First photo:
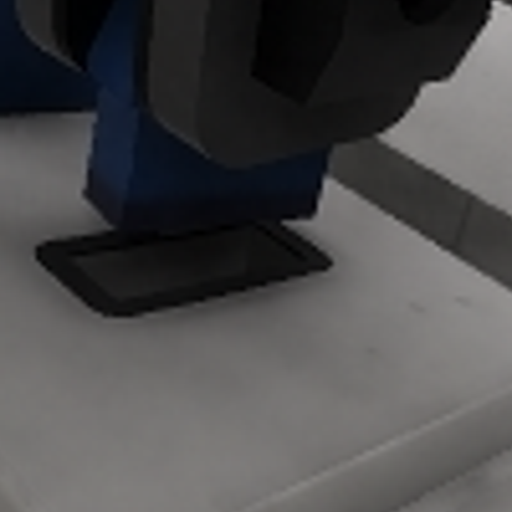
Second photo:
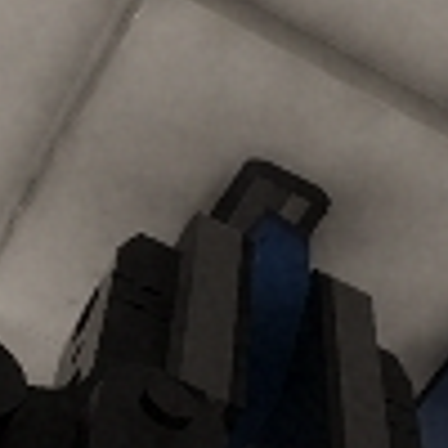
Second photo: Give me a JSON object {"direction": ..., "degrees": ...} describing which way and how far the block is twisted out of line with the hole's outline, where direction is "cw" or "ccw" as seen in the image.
{"direction": "cw", "degrees": 8.2}
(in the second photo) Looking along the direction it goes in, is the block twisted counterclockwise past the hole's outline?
No.
